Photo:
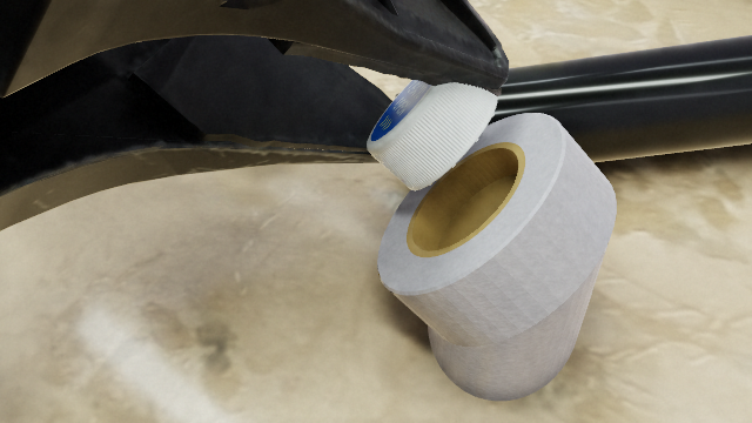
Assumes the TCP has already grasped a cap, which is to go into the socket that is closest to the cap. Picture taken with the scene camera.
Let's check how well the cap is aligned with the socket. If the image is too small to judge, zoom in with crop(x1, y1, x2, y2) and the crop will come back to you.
crop(340, 40, 620, 320)
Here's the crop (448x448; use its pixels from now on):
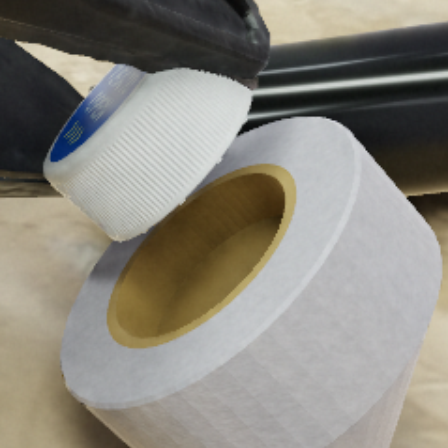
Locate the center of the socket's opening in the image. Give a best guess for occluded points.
(197, 253)
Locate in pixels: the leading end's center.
(180, 164)
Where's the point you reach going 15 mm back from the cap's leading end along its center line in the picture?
(107, 98)
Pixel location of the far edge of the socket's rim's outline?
(168, 220)
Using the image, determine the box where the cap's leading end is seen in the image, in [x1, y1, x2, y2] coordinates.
[112, 87, 253, 242]
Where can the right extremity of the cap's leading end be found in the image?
(249, 87)
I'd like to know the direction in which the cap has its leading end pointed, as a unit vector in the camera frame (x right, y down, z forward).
[0.74, 0.62, 0.25]
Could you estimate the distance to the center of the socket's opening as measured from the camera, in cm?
17.1 cm
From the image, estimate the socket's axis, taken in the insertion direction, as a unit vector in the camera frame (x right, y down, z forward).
[0.67, 0.64, 0.37]
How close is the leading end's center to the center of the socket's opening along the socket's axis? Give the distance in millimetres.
8.2 mm
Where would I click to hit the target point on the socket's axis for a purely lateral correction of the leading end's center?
(161, 216)
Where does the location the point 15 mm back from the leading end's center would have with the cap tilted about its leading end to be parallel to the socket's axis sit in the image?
(115, 94)
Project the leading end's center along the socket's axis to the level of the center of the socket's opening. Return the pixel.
(214, 200)
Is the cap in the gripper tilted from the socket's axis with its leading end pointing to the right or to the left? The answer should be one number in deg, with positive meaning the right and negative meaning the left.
4
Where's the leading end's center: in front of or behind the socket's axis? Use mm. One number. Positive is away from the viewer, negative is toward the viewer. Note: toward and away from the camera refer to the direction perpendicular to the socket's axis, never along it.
9.2
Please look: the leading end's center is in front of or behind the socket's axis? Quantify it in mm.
behind, 9.2 mm
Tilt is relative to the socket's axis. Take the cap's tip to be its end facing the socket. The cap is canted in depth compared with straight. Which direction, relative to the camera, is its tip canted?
Toward the camera
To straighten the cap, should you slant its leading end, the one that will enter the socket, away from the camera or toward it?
away
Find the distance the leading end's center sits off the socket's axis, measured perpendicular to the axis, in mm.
11.7 mm
